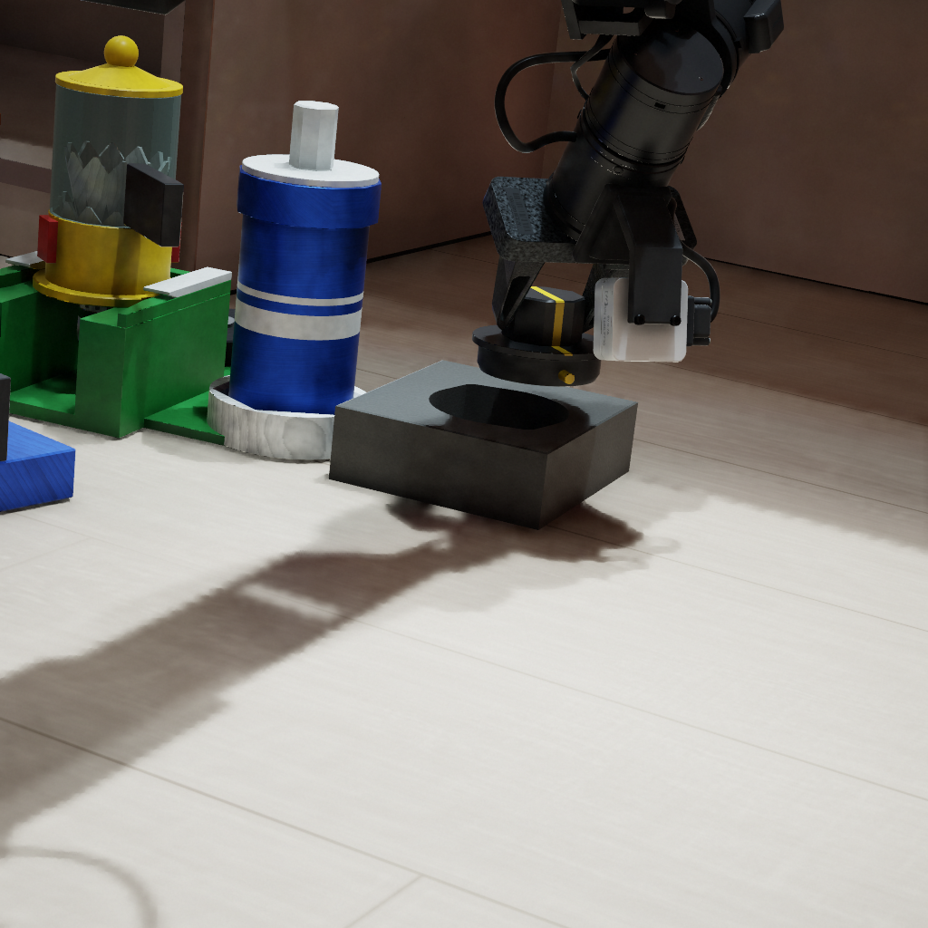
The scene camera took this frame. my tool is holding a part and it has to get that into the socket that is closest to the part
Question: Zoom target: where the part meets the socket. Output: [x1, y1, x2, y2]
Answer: [330, 140, 720, 530]
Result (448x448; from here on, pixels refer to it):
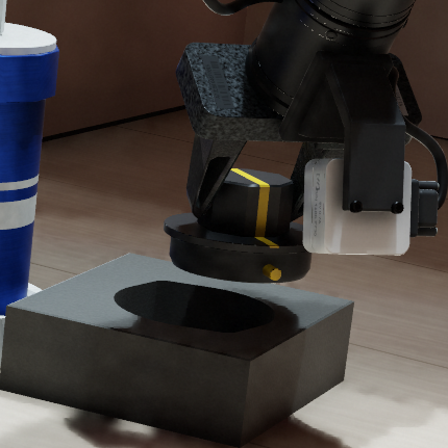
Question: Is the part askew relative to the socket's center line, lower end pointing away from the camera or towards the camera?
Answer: towards
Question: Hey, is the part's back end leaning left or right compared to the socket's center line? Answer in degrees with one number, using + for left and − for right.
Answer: 1
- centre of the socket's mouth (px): (194, 305)
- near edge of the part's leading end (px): (237, 282)
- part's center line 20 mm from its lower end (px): (243, 228)
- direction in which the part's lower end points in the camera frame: [-0.09, 0.96, 0.25]
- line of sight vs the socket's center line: 75°
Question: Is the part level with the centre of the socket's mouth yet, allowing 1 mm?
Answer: no
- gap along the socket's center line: 21.8 mm
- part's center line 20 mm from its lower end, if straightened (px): (243, 228)
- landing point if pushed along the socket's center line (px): (233, 310)
